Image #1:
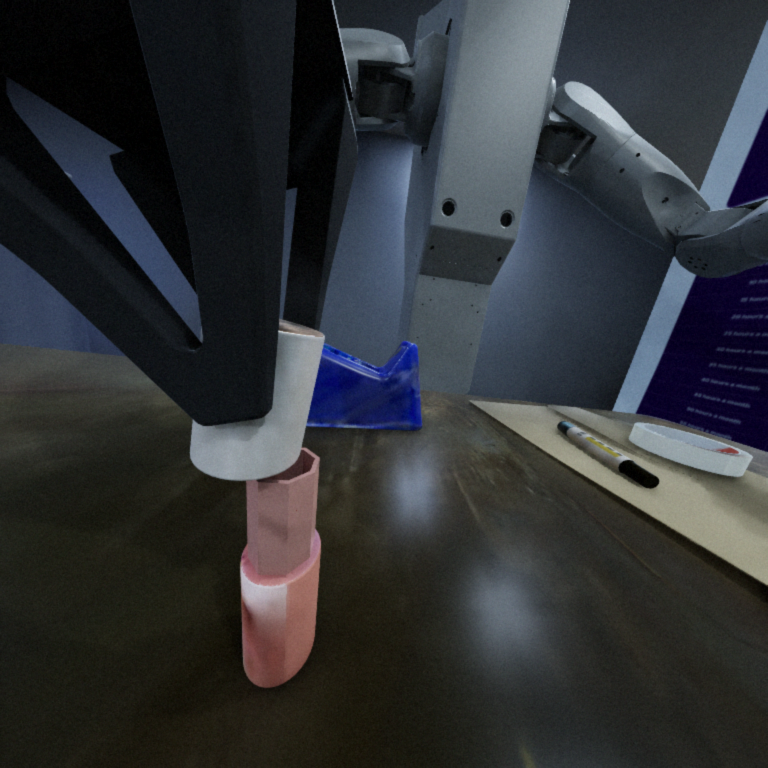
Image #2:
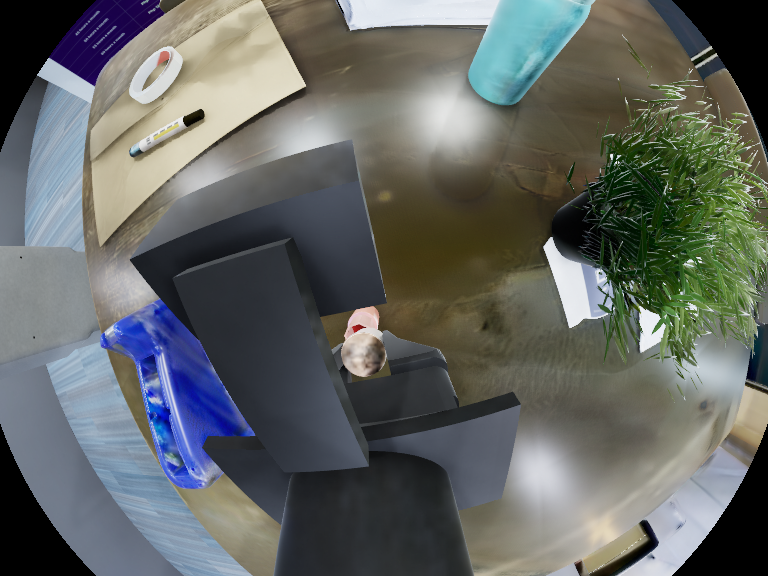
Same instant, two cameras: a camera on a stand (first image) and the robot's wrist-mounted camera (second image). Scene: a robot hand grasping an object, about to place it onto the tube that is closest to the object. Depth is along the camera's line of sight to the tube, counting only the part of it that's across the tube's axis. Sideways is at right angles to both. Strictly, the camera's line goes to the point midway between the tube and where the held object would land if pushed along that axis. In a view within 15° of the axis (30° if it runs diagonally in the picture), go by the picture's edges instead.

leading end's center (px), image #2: (369, 346)
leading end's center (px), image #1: (250, 450)
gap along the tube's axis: 6.9 mm

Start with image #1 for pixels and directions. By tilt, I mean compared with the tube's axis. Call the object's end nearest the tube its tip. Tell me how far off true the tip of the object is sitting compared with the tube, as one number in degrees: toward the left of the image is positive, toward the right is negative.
8°
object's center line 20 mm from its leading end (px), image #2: (366, 350)
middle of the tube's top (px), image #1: (285, 462)
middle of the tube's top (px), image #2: (358, 336)
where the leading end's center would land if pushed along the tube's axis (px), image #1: (250, 472)
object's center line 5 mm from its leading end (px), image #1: (253, 434)
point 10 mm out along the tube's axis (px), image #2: (357, 339)
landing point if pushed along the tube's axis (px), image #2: (369, 343)
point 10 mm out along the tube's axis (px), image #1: (286, 433)
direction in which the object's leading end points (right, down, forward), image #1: [-0.27, 0.93, 0.23]

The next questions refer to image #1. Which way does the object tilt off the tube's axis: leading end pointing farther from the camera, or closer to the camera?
farther

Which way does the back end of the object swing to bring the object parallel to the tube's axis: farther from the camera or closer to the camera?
farther

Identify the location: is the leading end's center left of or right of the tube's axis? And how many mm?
9.2 mm left

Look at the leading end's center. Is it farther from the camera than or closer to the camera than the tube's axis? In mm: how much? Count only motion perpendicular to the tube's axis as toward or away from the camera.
2.5 mm closer

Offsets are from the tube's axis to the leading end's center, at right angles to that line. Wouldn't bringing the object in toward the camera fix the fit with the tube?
No

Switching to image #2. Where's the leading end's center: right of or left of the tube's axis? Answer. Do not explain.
right
